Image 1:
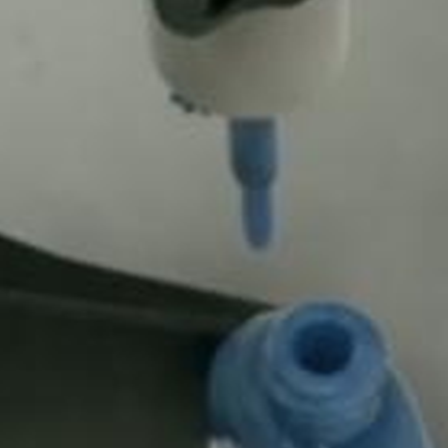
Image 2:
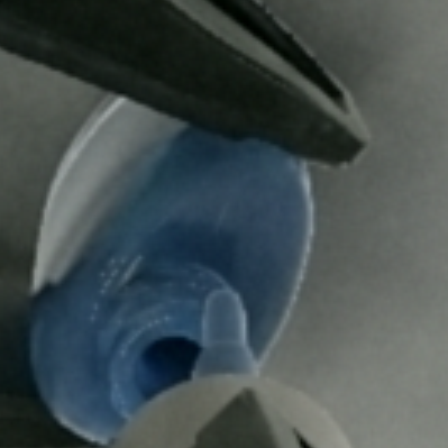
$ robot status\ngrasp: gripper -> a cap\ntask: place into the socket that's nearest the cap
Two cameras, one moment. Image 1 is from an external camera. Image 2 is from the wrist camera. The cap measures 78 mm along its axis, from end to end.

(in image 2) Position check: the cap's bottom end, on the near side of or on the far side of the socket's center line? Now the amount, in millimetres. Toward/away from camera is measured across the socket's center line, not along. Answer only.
Near side, 9.0 mm

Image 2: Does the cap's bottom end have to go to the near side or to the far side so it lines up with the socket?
Far side

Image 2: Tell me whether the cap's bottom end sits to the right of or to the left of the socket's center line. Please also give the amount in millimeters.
Right, 4.1 mm

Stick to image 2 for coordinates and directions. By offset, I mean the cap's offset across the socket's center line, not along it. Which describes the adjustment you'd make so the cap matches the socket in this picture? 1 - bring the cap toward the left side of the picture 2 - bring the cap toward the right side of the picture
1

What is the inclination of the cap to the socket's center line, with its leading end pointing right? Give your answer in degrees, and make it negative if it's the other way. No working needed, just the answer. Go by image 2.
+1

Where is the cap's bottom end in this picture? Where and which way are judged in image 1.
x=259, y=246

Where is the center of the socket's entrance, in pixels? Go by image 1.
x=323, y=346

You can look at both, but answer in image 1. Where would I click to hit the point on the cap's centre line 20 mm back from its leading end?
x=253, y=133

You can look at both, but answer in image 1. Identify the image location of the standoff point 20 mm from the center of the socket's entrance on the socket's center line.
x=324, y=243

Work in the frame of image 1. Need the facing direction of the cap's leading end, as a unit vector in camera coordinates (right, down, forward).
[-0.13, 0.46, 0.88]

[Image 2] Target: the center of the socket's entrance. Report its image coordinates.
x=174, y=373

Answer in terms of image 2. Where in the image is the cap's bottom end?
x=223, y=298

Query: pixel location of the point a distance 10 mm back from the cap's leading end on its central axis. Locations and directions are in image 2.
x=224, y=347

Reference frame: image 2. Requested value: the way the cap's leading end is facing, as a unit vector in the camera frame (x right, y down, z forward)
[-0.09, -0.23, 0.97]

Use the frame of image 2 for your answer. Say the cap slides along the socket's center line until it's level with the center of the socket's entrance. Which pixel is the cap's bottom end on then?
x=221, y=267

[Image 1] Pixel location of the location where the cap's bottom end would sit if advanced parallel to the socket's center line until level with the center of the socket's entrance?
x=260, y=281
